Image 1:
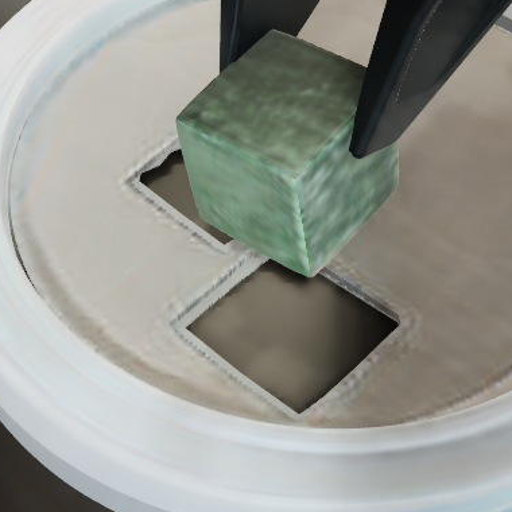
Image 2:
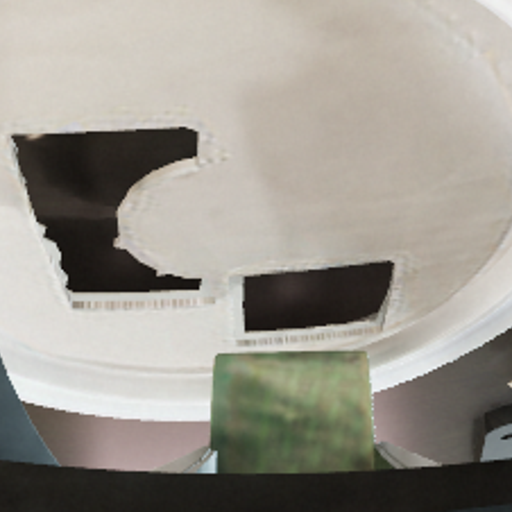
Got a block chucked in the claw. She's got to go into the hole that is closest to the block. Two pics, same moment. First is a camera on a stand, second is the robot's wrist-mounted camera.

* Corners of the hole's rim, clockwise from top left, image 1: (166, 326), (273, 232), (405, 319), (299, 424)
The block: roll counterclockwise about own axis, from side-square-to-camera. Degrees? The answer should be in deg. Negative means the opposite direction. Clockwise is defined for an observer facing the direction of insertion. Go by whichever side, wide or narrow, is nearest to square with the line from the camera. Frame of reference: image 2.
1
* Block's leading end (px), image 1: (299, 203)
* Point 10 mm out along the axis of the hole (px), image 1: (286, 293)
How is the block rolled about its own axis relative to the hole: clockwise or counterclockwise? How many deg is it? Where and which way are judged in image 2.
Counterclockwise, 2 degrees
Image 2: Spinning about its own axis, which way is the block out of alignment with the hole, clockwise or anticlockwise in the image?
It's out anticlockwise.
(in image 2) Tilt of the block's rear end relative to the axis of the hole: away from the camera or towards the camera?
Away
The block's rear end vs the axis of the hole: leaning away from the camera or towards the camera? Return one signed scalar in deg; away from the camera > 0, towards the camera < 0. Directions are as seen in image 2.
5
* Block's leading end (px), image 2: (292, 374)
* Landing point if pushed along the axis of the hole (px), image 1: (296, 272)
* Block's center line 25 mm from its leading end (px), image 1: (284, 114)
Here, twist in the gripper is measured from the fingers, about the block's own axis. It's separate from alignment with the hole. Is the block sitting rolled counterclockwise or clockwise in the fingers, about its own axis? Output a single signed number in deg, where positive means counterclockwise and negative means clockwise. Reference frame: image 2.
1
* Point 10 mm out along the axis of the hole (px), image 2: (318, 344)
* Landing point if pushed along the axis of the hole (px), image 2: (281, 284)
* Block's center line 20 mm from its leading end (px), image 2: (294, 466)
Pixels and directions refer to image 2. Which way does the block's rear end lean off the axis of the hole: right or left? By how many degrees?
Left, 6 degrees
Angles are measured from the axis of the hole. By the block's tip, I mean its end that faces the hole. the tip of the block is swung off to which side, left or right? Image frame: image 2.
right
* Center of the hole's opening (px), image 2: (312, 307)
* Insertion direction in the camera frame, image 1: [0.05, 0.57, 0.82]
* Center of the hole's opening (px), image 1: (285, 322)
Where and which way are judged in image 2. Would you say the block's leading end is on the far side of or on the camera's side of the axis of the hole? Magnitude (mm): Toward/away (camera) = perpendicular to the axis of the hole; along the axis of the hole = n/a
Camera's side, 12 mm
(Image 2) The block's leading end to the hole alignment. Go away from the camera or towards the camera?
Away
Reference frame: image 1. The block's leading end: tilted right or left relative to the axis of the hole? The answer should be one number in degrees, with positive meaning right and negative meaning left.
8
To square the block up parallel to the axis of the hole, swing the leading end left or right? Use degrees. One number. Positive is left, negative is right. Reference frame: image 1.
8
